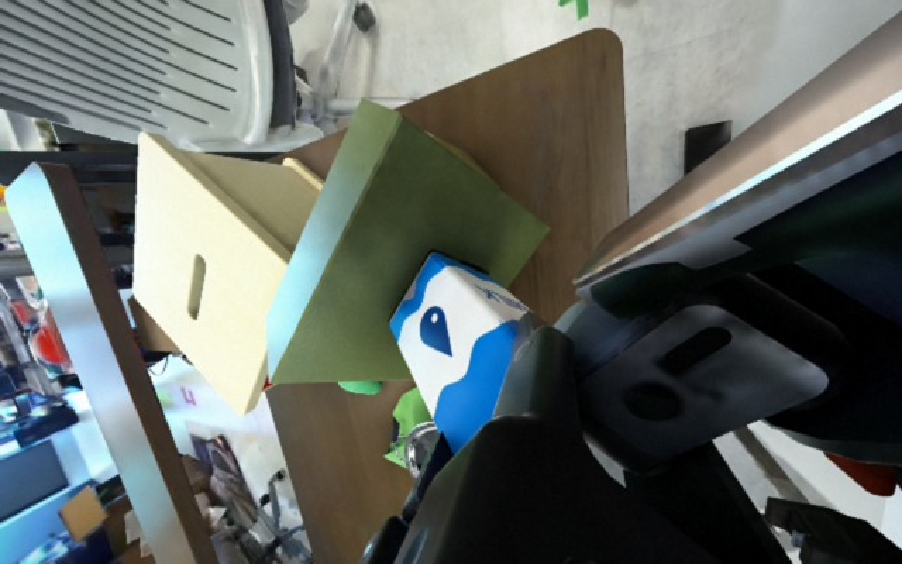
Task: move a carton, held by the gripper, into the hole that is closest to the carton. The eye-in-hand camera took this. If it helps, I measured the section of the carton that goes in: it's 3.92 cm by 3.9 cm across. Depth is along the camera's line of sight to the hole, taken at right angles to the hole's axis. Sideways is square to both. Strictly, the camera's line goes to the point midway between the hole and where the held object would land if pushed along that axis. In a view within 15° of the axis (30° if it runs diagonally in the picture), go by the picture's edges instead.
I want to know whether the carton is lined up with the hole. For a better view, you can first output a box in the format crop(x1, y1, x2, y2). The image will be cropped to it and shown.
crop(340, 270, 570, 500)
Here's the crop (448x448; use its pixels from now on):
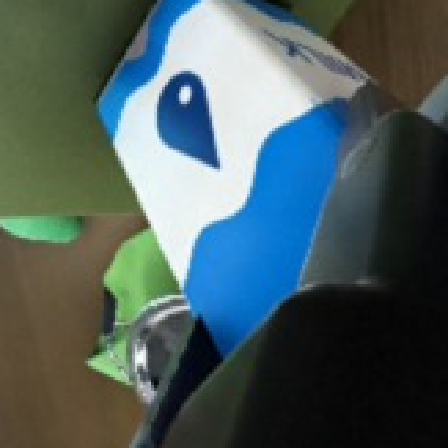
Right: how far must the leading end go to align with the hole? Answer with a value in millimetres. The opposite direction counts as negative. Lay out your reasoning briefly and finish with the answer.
Leading end at (196, 57), hole at (198, 52)
Gap along the axis ≈ 2.2 mm
Pushed straight in, it lands at (192, 51)
Its miss has a component of 4.7 px left
Scale that way ≈ 4.17 px/mm
Offset = 4.7 / 4.17 = 1.1 mm
=> 1.1
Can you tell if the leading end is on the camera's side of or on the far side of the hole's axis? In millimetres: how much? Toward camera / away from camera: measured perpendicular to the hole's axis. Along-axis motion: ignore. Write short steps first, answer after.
Leading end at (196, 57), hole at (198, 52)
Gap along the axis ≈ 2.2 mm
Pushed straight in, it lands at (192, 51)
Its miss has a component of 3.9 px towards the camera
Scale that way ≈ 2.76 px/mm
Offset = 3.9 / 2.76 = 1.4 mm
=> camera's side, 1.4 mm
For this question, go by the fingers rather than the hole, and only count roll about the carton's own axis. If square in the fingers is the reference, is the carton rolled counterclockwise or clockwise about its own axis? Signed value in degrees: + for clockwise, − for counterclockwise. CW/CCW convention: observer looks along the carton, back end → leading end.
-2
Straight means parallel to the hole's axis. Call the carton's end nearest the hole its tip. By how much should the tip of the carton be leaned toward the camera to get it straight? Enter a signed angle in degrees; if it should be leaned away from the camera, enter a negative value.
5°
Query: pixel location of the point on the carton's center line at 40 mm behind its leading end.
(291, 176)
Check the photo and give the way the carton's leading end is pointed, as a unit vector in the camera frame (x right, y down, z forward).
[-0.46, -0.50, 0.73]
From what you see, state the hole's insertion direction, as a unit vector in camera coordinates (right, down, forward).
[-0.48, -0.56, 0.68]
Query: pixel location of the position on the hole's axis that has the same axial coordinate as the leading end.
(203, 57)
